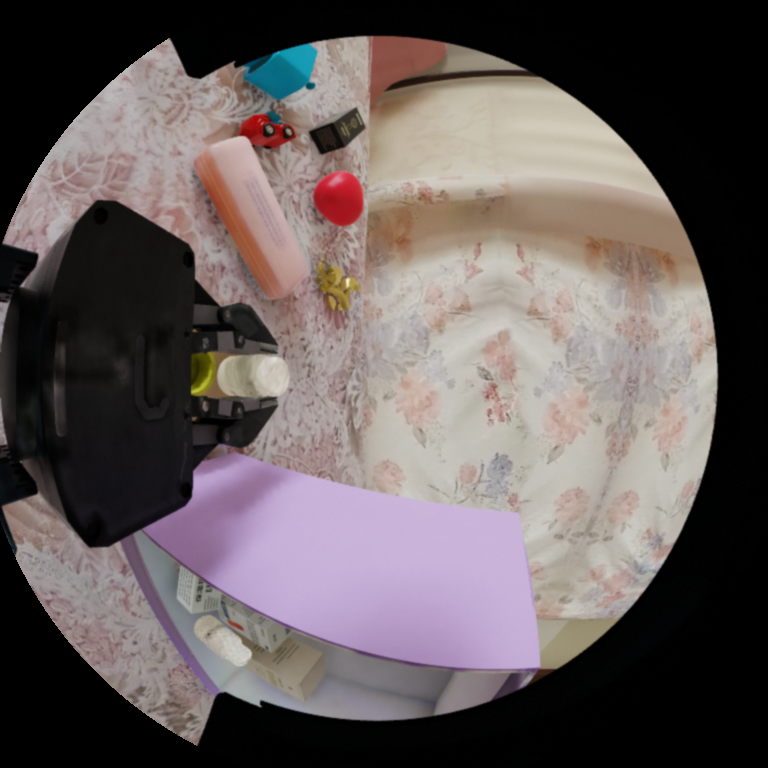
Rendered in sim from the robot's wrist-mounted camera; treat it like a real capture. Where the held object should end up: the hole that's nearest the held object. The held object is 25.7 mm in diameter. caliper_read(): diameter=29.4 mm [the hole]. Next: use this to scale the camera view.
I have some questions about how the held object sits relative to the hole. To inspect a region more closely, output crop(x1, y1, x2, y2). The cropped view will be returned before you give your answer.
crop(140, 270, 340, 470)
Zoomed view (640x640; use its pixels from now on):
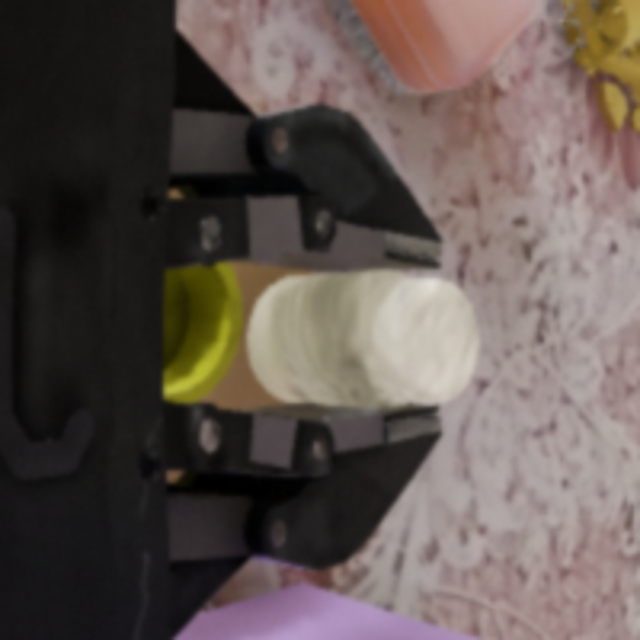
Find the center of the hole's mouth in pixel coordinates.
[171, 318]
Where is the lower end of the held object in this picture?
[294, 339]
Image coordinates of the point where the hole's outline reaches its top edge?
[182, 243]
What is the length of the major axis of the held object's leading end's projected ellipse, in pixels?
127 px
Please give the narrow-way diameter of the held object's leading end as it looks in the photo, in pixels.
98 px
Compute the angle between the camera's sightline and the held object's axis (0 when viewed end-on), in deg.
36°
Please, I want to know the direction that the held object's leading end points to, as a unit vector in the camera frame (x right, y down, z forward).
[-0.92, -0.03, 0.40]
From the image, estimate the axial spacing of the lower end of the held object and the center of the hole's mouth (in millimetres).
13.2 mm
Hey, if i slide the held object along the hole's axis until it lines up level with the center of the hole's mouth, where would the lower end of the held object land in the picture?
[260, 335]
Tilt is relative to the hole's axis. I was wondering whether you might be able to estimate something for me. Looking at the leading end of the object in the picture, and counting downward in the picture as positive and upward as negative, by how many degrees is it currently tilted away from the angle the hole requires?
+4°
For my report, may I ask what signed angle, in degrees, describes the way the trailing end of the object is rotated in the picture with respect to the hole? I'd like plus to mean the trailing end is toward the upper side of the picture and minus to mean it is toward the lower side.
+4°
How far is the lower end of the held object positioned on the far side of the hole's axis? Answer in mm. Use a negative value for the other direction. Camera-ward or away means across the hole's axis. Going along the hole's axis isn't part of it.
23.0
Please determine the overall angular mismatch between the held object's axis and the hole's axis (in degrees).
4°
